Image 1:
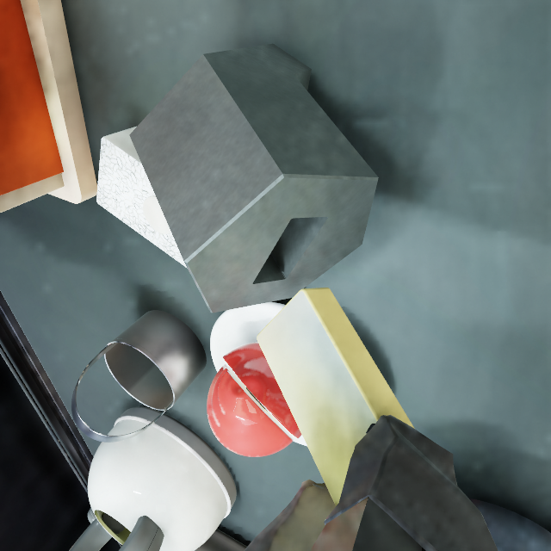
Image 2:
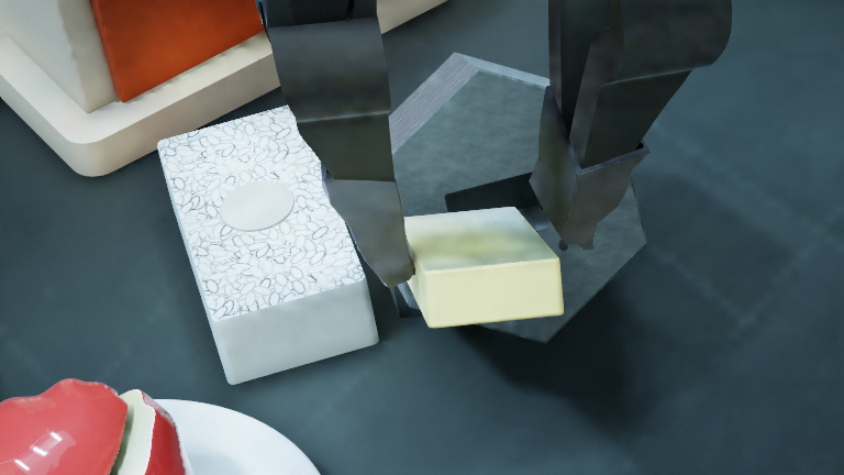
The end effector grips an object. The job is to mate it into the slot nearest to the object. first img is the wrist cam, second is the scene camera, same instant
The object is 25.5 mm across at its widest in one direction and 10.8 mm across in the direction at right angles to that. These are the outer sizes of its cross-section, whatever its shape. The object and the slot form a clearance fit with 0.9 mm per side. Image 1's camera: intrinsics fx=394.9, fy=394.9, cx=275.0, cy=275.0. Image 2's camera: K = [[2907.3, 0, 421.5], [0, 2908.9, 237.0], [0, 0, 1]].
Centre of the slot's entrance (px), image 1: (288, 252)
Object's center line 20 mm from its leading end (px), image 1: (323, 373)
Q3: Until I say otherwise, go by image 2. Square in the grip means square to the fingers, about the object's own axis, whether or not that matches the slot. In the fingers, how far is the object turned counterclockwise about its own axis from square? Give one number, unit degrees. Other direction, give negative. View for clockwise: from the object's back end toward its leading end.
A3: -2
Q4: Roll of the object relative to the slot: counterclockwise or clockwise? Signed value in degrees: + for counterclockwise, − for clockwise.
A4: -9
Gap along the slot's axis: 11 mm
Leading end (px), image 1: (290, 311)
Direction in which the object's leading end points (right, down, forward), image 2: [-0.08, -0.14, 0.99]
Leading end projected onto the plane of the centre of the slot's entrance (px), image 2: (452, 230)
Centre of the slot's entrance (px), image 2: (512, 207)
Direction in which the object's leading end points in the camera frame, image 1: [-0.43, -0.79, 0.44]
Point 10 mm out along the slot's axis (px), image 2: (518, 212)
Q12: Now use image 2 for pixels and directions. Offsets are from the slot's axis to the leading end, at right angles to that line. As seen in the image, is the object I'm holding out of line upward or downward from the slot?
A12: downward
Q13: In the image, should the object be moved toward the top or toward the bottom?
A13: Top
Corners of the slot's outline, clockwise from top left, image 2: (443, 194), (566, 162), (580, 219), (457, 251)
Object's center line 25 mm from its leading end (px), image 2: (468, 254)
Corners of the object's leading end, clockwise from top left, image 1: (302, 286), (328, 284), (280, 332), (254, 336)
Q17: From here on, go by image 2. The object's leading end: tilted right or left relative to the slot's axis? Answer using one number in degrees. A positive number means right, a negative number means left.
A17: 1
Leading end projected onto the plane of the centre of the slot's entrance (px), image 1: (273, 281)
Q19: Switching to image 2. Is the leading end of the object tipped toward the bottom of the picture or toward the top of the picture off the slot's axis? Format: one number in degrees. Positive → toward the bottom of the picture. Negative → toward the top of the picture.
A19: 0
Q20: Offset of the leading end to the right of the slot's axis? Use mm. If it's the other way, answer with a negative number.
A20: -13
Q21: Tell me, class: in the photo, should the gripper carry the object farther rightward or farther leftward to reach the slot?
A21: It should carry it farther rightward.
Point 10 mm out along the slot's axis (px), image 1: (305, 280)
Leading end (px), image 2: (457, 237)
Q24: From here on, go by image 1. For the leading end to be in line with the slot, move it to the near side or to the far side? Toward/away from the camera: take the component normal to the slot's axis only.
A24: Near side
